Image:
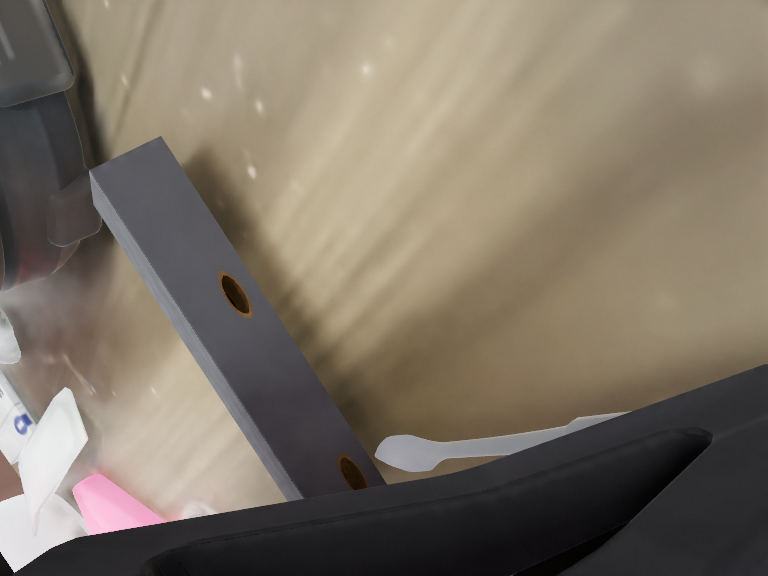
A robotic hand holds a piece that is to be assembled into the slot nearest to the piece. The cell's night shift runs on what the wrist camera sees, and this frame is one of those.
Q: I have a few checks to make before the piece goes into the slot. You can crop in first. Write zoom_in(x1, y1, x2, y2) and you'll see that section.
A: zoom_in(260, 370, 450, 560)
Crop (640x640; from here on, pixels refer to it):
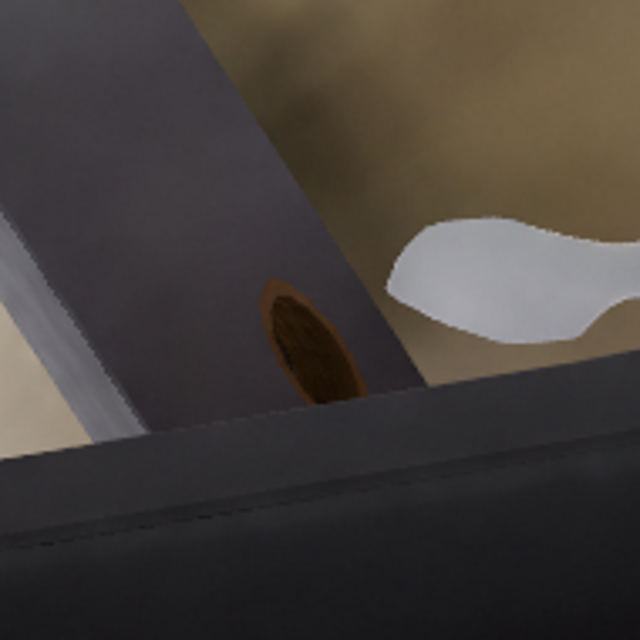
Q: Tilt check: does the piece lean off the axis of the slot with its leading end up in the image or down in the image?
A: Down
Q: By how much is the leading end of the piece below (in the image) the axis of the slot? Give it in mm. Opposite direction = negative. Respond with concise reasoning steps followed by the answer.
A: Leading end at x=389, y=290, slot at x=315, y=359
Gap along the axis ≈ 22.9 mm
Pushed straight in, it lands at x=271, y=279
Its miss has a component of 72.8 px up in the image
Scale that way ≈ 16.36 px/mm
Offset = 72.8 / 16.36 = 4.4 mm
=> -4.4
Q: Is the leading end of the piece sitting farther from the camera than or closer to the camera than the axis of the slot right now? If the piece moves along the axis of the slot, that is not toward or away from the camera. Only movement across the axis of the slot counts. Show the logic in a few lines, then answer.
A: Leading end at x=389, y=290, slot at x=315, y=359
Gap along the axis ≈ 22.9 mm
Pushed straight in, it lands at x=271, y=279
Its miss has a component of 55.5 px closer to the camera
Scale that way ≈ 15.2 px/mm
Offset = 55.5 / 15.2 = 3.7 mm
=> Closer
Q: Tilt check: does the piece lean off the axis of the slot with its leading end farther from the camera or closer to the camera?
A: Closer
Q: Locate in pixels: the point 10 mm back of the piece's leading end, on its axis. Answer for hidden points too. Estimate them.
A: x=491, y=281
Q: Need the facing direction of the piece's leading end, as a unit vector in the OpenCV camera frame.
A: [-0.53, 0.24, 0.81]
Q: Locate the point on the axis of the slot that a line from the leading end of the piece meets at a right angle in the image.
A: x=440, y=383
